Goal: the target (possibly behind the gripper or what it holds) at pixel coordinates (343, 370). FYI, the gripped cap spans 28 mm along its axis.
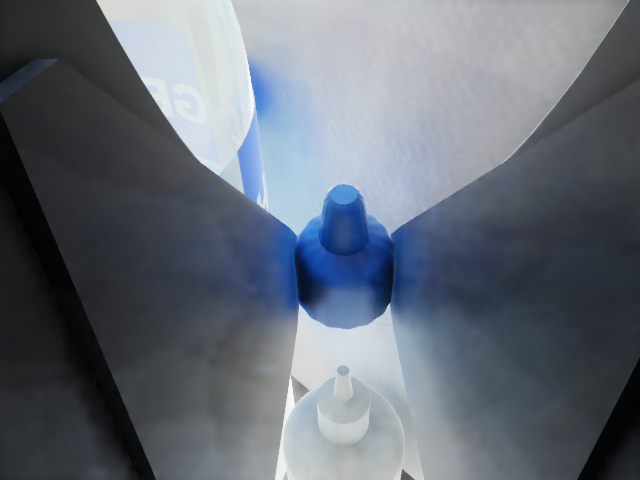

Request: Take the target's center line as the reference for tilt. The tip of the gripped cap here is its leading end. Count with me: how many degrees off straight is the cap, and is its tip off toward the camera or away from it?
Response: 8.6 degrees, away from the camera.
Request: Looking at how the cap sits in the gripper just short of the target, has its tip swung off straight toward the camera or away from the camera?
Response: Its tip has swung 8.6° away from the camera.
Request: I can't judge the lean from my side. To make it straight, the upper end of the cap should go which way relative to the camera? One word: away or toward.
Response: away
